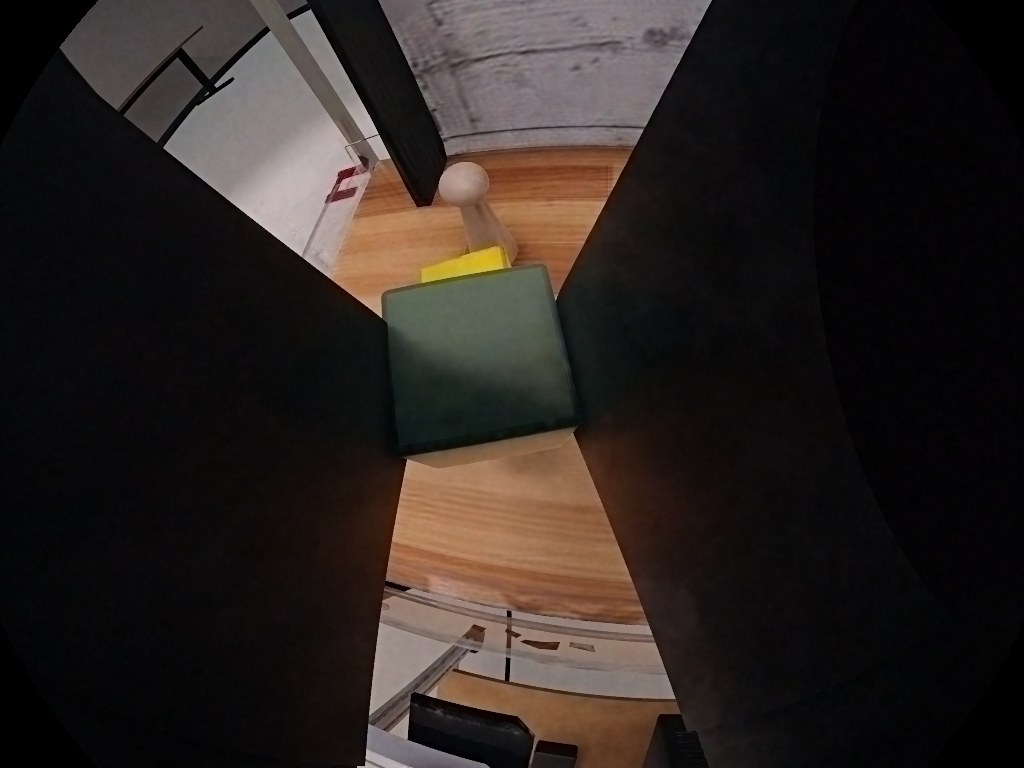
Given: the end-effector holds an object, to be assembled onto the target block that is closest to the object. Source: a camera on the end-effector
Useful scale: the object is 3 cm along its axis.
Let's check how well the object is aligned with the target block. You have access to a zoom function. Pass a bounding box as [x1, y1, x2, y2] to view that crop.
[210, 130, 810, 730]
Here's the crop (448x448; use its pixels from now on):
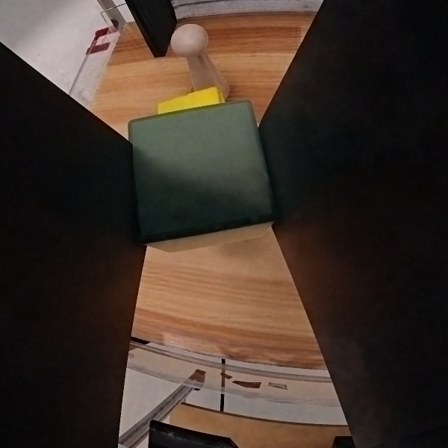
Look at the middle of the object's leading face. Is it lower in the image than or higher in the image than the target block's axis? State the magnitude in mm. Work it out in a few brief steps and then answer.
Leading end at (207, 198), target block at (193, 153)
Gap along the axis ≈ 14.2 mm
Pushed straight on, it lands at (218, 209)
Its miss has a component of 57.3 px down in the image
Scale that way ≈ 2.59 px/mm
Offset = 57.3 / 2.59 = 22.1 mm
=> lower, 22.1 mm
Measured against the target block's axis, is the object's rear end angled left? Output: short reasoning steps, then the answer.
Leading end at (207, 198)
20 mm back along its center line: (201, 178)
If it were straight, that would be at (185, 177)
The difference has a component of 15.6 px right
At about 3.95 px/mm, that's 15.6 / 3.95 = 3.9 mm
Its rear end leans asin(3.9 / 20) = 11° that way, so its leading end points left
=> no
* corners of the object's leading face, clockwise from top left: (156, 163), (245, 147), (264, 236), (167, 253)
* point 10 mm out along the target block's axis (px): (185, 142)
